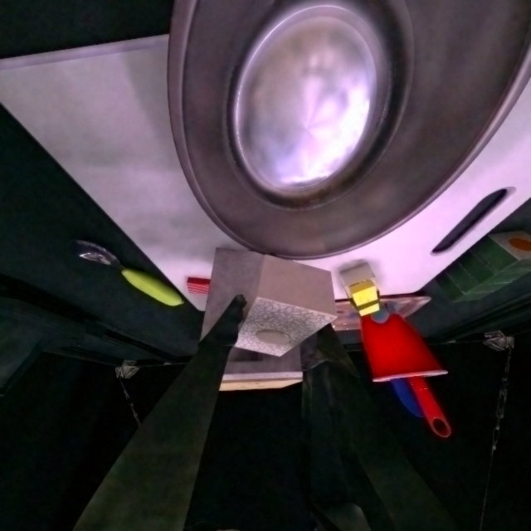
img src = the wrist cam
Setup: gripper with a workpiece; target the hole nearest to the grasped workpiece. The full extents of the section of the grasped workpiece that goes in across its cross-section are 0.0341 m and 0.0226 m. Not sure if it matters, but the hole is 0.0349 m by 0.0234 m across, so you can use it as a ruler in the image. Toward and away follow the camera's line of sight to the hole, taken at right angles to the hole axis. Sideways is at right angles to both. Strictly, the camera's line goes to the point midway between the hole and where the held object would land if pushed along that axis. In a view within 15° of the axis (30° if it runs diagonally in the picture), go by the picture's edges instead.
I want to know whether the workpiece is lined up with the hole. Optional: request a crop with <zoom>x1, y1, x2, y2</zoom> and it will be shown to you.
<zoom>170, 260, 310, 400</zoom>
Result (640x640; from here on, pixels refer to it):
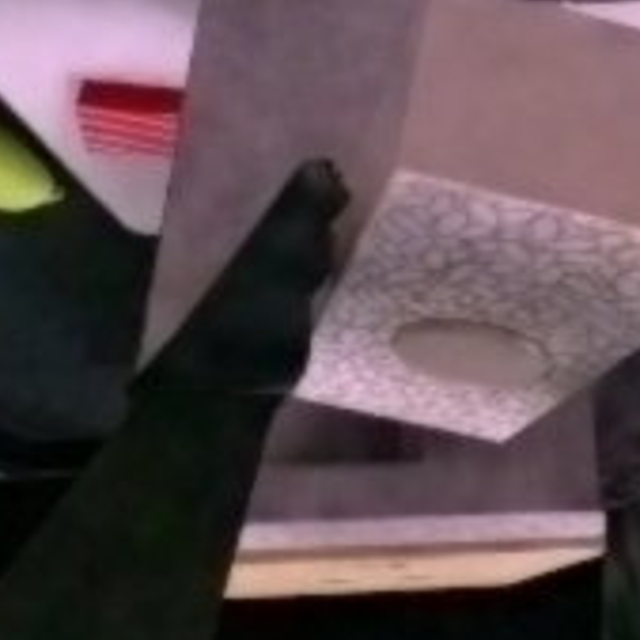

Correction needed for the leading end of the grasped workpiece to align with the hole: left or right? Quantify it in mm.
Left, 10.1 mm

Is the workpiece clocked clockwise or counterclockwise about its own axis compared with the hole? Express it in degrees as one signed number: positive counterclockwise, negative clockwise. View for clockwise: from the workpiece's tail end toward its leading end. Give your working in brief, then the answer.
Across its leading end, its midline runs from (300, 318) to (508, 365)
Matched to the hole, that would run from (297, 340) to (508, 344)
So it's rolled about 11° clockwise
=> -11

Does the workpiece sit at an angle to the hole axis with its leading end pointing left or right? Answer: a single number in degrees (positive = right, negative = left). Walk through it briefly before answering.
Leading end at (405, 342)
50 mm back along its center line: (499, 201)
If it were straight, that would be at (498, 200)
The difference has a component of 1.7 px right
At about 9.26 px/mm, that's 1.7 / 9.26 = 0.2 mm
Its tail end leans asin(0.2 / 50) = 0° that way
=> 0

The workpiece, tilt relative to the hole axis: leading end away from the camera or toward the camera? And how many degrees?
0°

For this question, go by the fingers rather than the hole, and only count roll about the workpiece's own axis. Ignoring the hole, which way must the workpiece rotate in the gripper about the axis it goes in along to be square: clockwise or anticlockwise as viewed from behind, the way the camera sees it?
anticlockwise

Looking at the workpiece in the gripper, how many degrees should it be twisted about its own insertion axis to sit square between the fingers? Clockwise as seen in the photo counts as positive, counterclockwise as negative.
-3°

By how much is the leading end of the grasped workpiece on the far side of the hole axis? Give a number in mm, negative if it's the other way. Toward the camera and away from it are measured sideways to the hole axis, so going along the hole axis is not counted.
10.1

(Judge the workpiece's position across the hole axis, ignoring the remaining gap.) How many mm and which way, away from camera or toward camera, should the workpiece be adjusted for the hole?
10.1 mm toward the camera.

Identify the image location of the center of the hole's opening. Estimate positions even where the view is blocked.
(312, 380)

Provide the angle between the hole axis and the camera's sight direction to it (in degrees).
16°

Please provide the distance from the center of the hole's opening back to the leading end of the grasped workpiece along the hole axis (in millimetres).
7.2 mm

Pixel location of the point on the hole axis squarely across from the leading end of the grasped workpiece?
(317, 367)

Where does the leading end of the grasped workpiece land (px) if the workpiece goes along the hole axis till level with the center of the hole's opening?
(397, 356)
